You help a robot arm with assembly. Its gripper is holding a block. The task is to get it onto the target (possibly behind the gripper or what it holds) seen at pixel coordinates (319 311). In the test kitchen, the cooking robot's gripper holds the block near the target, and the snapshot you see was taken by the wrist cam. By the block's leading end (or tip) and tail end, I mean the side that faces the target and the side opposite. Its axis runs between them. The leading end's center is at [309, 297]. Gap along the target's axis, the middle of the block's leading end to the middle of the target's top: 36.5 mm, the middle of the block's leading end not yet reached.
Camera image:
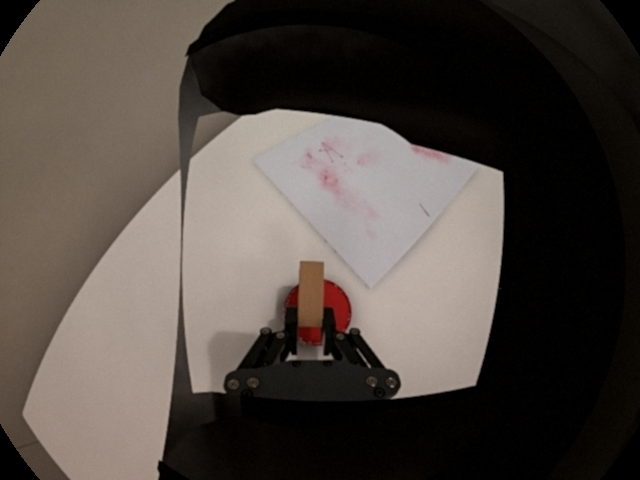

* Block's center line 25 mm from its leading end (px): [310, 294]
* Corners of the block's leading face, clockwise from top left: [299, 268], [320, 269], [319, 325], [297, 325]
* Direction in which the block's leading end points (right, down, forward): [-0.09, 0.30, 0.95]
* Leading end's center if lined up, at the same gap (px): [327, 307]
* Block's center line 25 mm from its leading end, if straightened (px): [314, 292]
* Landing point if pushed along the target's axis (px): [303, 302]

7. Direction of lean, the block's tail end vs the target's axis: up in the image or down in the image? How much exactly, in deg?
Down, 4°

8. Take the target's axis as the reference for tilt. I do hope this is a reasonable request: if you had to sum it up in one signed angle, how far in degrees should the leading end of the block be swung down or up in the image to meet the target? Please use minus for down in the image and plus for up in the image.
-4°

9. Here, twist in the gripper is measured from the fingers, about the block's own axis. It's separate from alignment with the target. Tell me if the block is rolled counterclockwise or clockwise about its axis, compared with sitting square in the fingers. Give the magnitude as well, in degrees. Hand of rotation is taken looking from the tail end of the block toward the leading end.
Clockwise, 1°

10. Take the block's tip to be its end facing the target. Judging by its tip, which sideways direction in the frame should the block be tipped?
Left

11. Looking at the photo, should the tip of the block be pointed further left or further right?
It should be pointed further left.

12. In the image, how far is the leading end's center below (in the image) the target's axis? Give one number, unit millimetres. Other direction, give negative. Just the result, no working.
-8

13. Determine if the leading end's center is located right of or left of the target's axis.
Left
